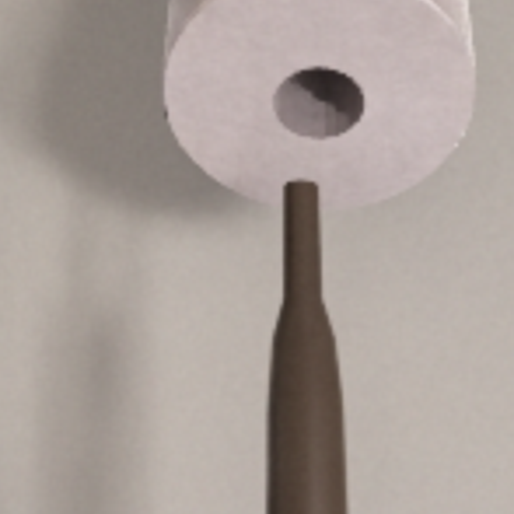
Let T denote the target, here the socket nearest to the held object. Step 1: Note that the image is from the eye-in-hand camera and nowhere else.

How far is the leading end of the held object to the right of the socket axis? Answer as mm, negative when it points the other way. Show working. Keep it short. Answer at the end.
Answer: Leading end at (301, 187), socket at (319, 104)
Gap along the axis ≈ 12.8 mm
Pushed straight in, it lands at (302, 106)
Its miss has a component of 17.0 px left
Scale that way ≈ 8.56 px/mm
Offset = 17.0 / 8.56 = 2.0 mm
Final answer: -2.0
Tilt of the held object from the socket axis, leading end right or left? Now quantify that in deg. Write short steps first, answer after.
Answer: Leading end at (301, 187)
30 mm back along its center line: (305, 452)
If it were straight, that would be at (299, 417)
The difference has a component of 6.5 px right
At about 9.9 px/mm, that's 6.5 / 9.9 = 0.7 mm
Its tail end leans asin(0.7 / 30) = 1° that way, so its leading end points left
Final answer: left, 1 degree
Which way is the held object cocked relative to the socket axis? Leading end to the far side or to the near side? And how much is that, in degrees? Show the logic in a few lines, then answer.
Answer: If it were straight, the held object would be seen about 46° from end-on
It's seen about 64° from end-on
Its tail end leans 64 - 46 = 18° to the far side, so its leading end points to the near side
Final answer: near side, 18 degrees
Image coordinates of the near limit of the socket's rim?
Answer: (319, 67)
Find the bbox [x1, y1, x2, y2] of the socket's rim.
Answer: [273, 67, 364, 138]
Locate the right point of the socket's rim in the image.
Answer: (364, 104)
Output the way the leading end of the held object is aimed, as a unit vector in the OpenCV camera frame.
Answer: [-0.02, -0.98, 0.21]
